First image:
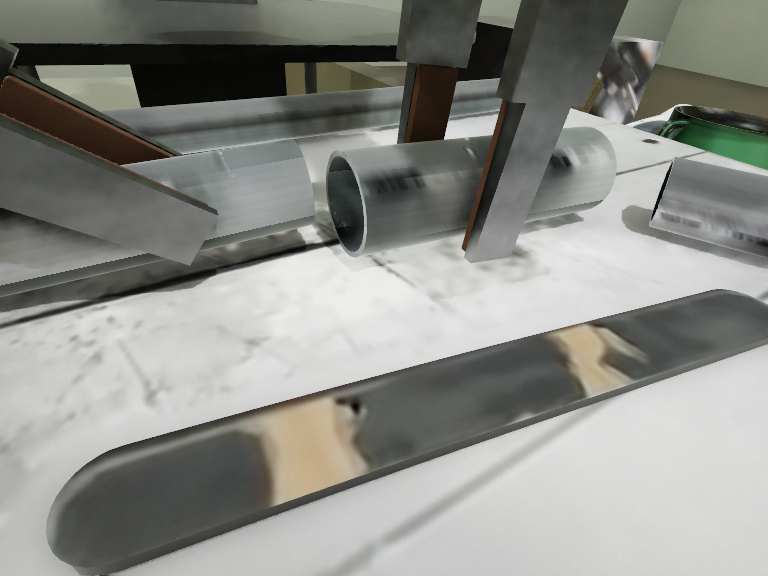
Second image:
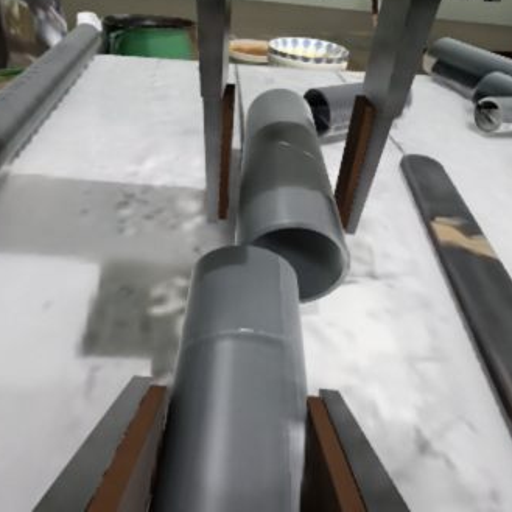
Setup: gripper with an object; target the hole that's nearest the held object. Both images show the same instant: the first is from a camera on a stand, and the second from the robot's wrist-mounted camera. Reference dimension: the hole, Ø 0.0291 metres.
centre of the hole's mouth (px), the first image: [345, 205]
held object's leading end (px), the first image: [300, 183]
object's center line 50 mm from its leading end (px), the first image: [126, 216]
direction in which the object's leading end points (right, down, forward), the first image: [0.90, -0.27, 0.35]
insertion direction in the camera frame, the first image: [0.89, -0.24, 0.39]
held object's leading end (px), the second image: [244, 281]
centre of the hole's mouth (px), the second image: [291, 266]
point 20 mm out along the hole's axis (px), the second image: [295, 327]
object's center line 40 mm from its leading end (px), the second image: [230, 469]
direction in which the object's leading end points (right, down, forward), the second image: [0.04, -0.64, 0.77]
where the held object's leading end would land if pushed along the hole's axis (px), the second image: [245, 253]
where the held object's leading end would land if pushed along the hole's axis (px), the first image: [330, 178]

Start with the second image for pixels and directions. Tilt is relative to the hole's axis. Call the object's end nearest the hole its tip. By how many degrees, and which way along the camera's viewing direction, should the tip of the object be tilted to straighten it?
2.8° away from the camera

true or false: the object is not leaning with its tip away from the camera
true

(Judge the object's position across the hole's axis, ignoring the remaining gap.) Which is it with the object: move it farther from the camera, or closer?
Move it farther from the camera, 5 mm.

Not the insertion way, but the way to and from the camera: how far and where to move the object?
5 mm farther from the camera

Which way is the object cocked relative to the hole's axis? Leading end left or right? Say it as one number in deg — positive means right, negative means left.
1.1

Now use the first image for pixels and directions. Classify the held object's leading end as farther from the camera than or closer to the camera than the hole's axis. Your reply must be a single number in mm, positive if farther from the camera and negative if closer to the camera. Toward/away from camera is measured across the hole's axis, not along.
10

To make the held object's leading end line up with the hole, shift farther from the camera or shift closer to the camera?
closer

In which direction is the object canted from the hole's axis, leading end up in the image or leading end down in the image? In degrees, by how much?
up, 2.3°

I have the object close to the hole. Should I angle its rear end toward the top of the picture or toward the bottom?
Top
